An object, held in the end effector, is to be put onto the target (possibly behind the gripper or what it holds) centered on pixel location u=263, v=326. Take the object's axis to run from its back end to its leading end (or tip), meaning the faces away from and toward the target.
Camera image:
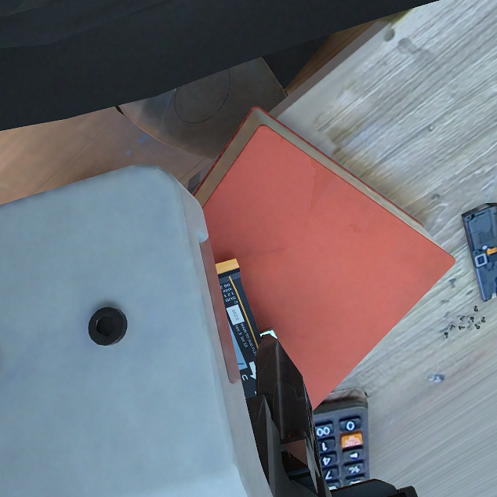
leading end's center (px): (243, 341)
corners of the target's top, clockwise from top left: (261, 122), (461, 259), (264, 462), (72, 391)
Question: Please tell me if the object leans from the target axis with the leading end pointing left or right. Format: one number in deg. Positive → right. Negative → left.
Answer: 1
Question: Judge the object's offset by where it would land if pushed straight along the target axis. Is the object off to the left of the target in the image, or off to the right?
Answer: It's off to the left.
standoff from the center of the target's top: 9.4 mm
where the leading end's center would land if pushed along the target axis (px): (242, 327)
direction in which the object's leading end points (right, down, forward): [-0.10, -0.41, 0.90]
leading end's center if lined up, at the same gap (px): (265, 339)
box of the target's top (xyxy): [72, 122, 461, 462]
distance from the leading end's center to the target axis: 10.2 mm
